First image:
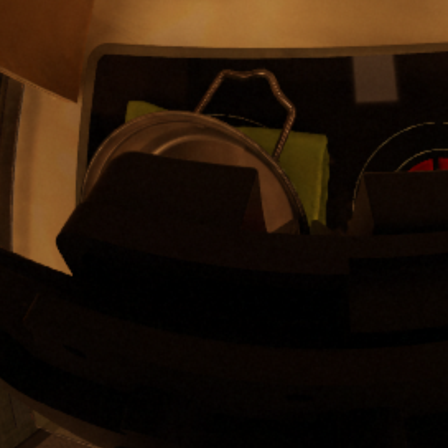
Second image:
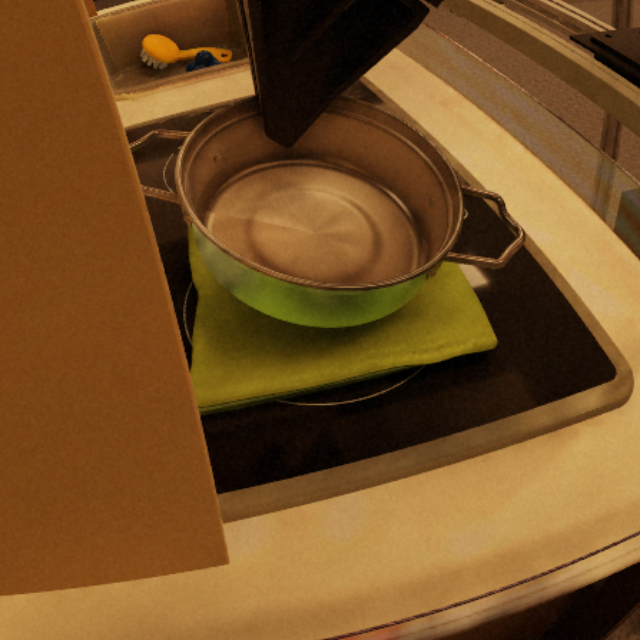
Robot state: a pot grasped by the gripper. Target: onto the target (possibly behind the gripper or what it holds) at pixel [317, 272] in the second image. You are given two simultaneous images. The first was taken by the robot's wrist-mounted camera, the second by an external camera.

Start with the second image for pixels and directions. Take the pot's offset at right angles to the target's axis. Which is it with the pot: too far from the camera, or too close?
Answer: Too far from the camera, 1.4 mm.

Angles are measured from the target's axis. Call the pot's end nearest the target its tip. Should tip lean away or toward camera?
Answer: toward

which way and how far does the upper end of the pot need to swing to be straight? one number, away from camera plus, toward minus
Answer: +8.7°

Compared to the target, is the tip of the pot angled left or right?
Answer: Left.

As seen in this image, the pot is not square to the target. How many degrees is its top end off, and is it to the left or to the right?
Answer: 9.9 degrees, to the right

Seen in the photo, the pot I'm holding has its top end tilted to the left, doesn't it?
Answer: No
